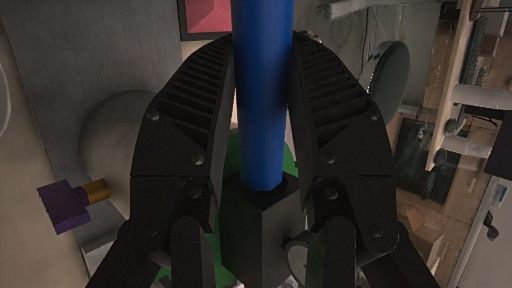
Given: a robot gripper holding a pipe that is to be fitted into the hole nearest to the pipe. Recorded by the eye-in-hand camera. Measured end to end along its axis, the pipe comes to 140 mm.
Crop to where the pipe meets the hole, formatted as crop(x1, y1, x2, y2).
crop(190, 20, 420, 250)
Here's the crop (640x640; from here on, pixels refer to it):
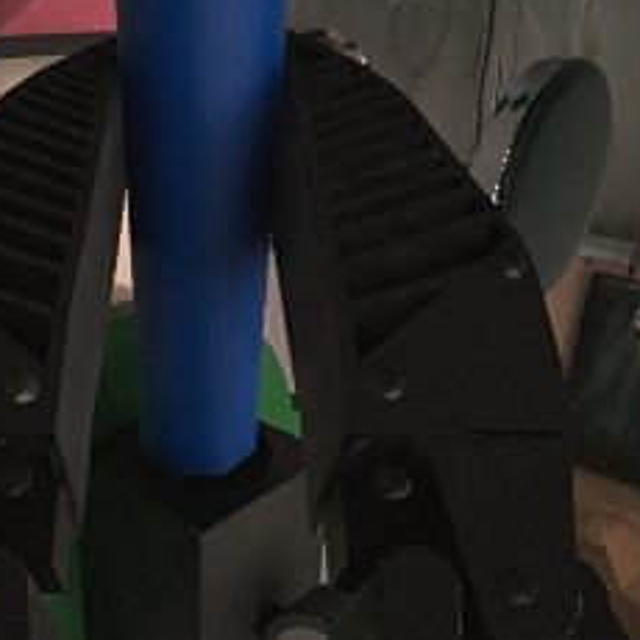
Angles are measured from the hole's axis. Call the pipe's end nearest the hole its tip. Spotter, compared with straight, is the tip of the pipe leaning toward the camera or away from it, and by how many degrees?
Away from the camera, 15°
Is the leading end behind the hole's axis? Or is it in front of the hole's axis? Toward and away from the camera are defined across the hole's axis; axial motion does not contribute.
In front
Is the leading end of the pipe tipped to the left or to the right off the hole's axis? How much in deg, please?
0 degrees
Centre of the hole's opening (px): (200, 451)
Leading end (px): (198, 437)
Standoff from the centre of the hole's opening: 5.0 mm
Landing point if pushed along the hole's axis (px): (198, 458)
